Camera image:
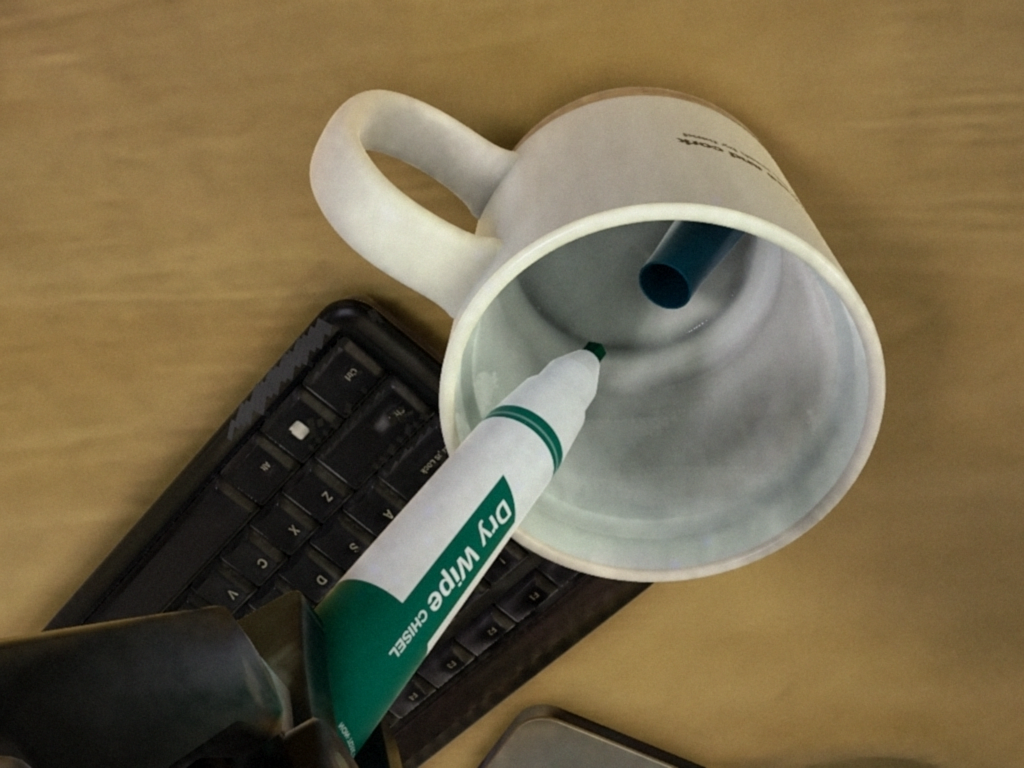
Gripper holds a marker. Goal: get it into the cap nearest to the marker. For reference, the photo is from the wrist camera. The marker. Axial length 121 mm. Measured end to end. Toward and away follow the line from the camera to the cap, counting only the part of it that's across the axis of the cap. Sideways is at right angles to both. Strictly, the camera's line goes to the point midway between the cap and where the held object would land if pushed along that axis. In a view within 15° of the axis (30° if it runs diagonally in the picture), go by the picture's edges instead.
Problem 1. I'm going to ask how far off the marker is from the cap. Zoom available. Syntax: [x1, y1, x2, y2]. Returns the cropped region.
[450, 150, 770, 470]
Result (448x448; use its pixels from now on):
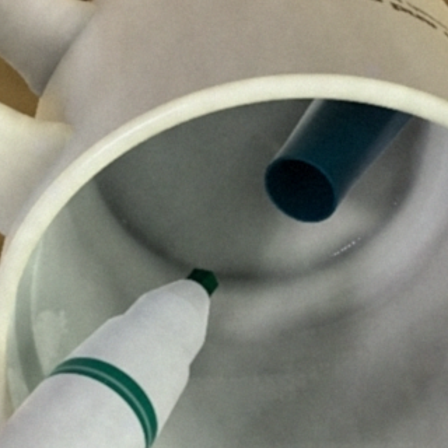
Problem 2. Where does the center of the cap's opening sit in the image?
(300, 190)
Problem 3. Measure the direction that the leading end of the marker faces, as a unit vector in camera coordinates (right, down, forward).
[0.47, -0.54, 0.70]
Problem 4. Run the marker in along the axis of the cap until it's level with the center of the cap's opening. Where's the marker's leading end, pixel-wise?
(296, 156)
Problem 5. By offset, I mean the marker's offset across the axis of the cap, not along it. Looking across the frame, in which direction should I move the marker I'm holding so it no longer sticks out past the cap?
To the right.
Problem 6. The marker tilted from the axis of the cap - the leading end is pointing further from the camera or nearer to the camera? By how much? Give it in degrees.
further, 8°
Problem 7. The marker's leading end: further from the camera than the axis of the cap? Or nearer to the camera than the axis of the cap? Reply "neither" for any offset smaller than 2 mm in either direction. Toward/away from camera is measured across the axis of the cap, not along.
nearer
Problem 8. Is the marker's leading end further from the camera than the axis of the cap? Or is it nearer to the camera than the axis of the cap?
nearer
